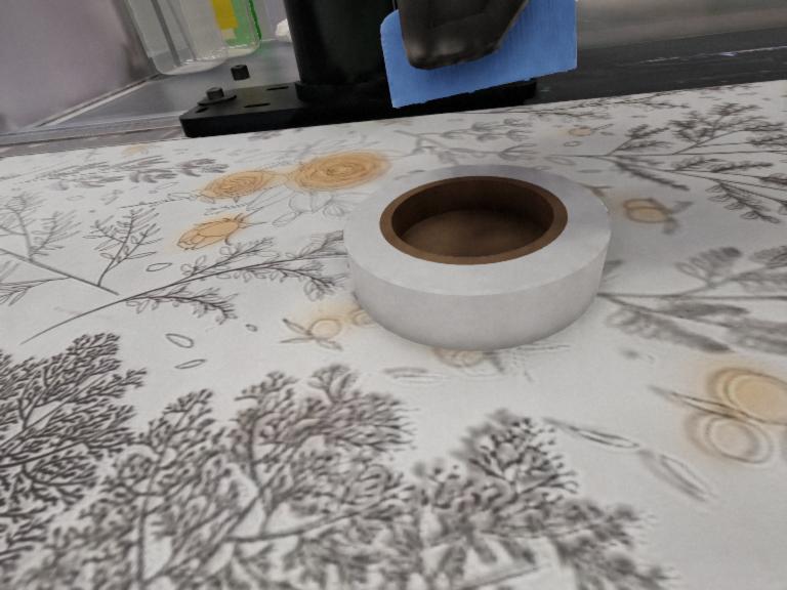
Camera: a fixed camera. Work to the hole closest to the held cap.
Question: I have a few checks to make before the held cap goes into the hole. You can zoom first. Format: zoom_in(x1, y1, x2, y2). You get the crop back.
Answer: zoom_in(330, 0, 730, 400)
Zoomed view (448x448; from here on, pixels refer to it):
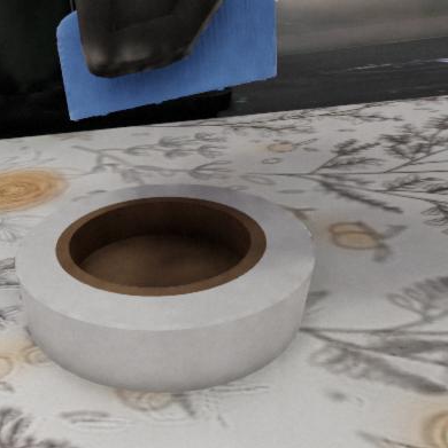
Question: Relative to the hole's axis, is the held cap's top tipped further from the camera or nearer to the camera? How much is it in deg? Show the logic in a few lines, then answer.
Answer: If it were straight, the held cap would be seen about 77° from end-on
It's seen about 90° from end-on
Its top leans 90 - 77 = 13° further from the camera, so its leading end points nearer to the camera
=> 13° further
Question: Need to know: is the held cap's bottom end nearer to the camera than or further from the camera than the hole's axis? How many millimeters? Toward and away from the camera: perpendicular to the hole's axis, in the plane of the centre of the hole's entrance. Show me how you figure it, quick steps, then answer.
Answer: Leading end at [168, 101], hole at [156, 238]
Gap along the axis ≈ 26.0 mm
Pushed straight in, it lands at [167, 243]
Its miss has a component of 5.2 px nearer to the camera
Scale that way ≈ 2.39 px/mm
Offset = 5.2 / 2.39 = 2.2 mm
=> 2.2 mm nearer
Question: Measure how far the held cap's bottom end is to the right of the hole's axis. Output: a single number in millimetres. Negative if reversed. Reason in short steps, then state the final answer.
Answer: Leading end at [168, 101], hole at [156, 238]
Gap along the axis ≈ 26.0 mm
Pushed straight in, it lands at [167, 243]
Its miss has a component of 10.6 px to the right
Scale that way ≈ 5.11 px/mm
Offset = 10.6 / 5.11 = 2.1 mm
=> 2.1
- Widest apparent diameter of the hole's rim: 183 px
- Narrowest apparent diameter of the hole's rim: 85 px
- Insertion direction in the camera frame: [0.12, 0.78, 0.61]
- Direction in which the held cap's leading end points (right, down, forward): [0.20, 0.89, 0.40]
